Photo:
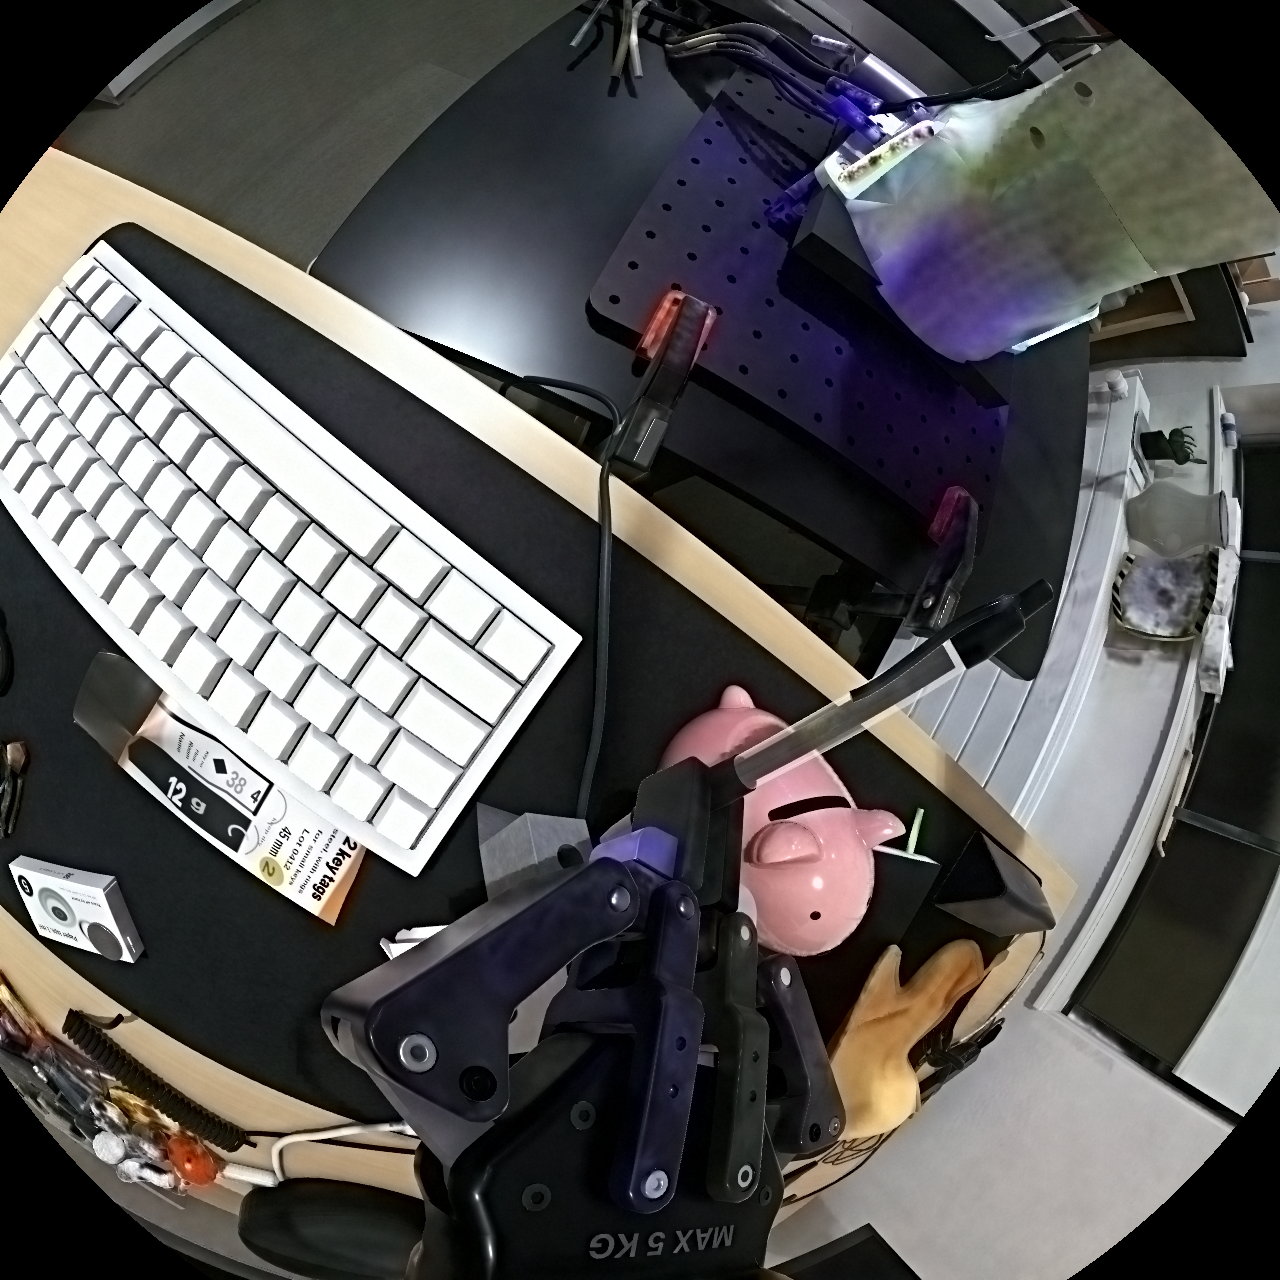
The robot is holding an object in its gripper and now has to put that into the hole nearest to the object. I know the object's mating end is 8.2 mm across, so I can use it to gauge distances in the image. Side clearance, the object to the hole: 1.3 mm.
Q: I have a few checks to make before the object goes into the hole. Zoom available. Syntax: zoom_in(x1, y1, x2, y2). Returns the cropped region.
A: zoom_in(520, 760, 660, 900)
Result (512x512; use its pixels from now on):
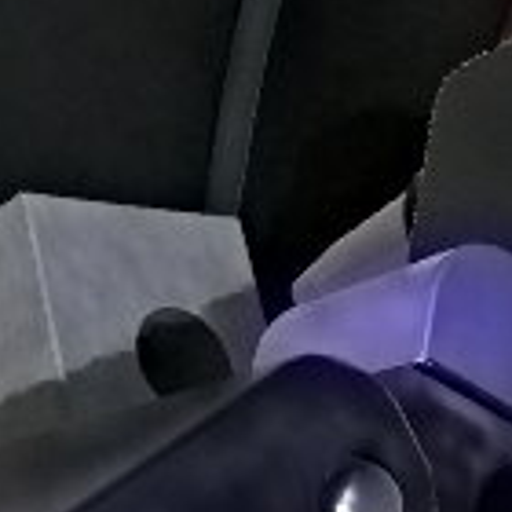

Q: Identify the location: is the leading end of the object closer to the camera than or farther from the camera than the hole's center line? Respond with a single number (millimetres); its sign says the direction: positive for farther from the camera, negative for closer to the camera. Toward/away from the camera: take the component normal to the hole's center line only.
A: 2.3

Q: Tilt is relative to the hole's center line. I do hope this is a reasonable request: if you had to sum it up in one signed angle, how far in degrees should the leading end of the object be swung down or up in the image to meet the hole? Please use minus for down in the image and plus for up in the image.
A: -5°

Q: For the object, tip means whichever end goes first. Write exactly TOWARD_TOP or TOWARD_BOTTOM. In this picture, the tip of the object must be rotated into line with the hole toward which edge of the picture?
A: TOWARD_BOTTOM

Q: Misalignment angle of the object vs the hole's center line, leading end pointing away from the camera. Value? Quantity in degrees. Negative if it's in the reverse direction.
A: 2
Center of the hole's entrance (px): [185, 361]
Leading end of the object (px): [306, 297]
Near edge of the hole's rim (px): [147, 383]
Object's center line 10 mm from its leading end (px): [387, 261]
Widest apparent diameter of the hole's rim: 120 px
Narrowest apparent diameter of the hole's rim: 84 px
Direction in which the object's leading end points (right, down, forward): [-0.71, 0.53, 0.47]
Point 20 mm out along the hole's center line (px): [329, 276]
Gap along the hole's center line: 14.6 mm
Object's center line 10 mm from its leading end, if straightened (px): [383, 250]
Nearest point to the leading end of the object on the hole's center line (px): [288, 300]
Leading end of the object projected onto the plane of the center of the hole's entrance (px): [203, 358]
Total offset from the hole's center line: 2.4 mm
